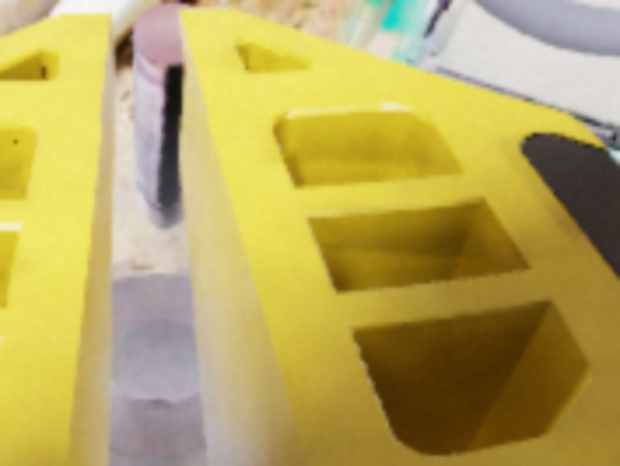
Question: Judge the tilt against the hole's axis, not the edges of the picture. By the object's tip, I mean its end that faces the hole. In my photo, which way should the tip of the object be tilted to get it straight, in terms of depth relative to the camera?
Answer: Toward the camera
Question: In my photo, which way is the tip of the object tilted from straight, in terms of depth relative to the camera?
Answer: Away from the camera
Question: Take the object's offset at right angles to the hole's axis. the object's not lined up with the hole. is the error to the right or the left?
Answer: to the left
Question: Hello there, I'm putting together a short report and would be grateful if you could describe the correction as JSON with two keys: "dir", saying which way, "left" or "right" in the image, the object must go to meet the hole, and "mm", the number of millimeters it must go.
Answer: {"dir": "right", "mm": 1}
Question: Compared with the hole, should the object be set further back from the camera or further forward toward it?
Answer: Further forward
